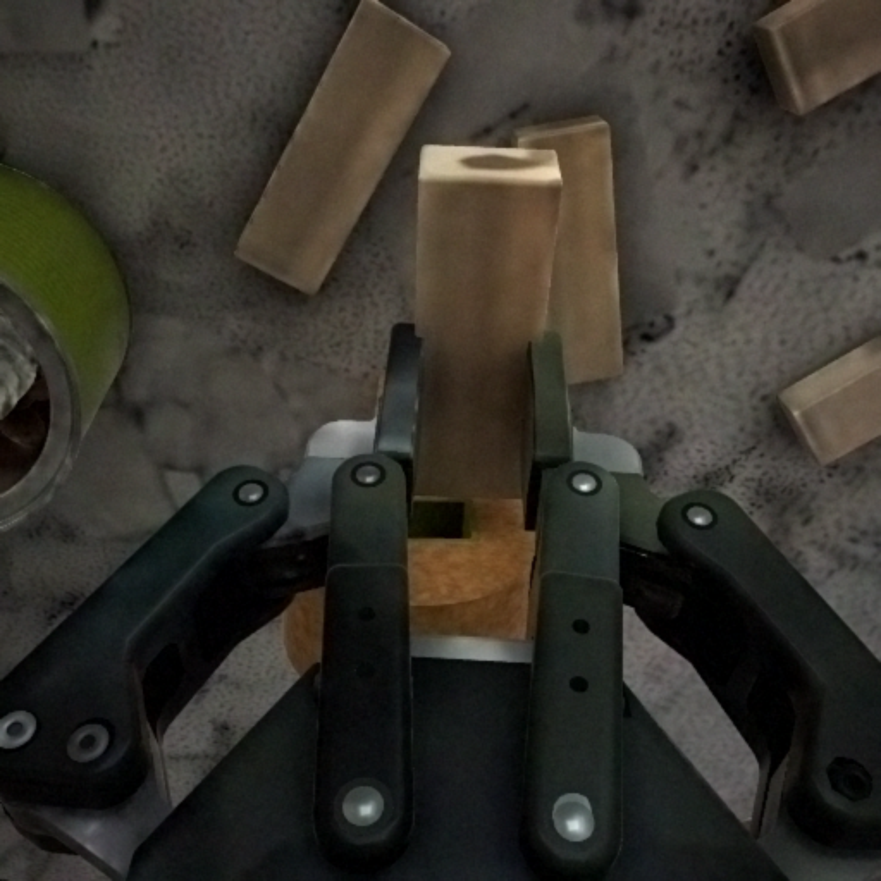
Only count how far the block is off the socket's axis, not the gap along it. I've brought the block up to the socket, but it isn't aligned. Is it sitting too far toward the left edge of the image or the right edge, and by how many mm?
The right edge, 11.3 mm
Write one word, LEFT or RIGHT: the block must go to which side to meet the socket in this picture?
LEFT
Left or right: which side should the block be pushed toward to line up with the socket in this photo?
left
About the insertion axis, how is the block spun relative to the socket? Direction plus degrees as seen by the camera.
CW 5°
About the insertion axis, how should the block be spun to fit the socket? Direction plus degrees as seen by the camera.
CCW 5°
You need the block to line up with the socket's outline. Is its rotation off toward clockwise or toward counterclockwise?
It's off toward clockwise.
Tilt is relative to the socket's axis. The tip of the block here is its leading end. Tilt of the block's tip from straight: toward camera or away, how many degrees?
Away, 11°
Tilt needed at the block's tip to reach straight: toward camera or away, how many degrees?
Toward, 11°
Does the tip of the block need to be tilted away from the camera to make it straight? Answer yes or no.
no
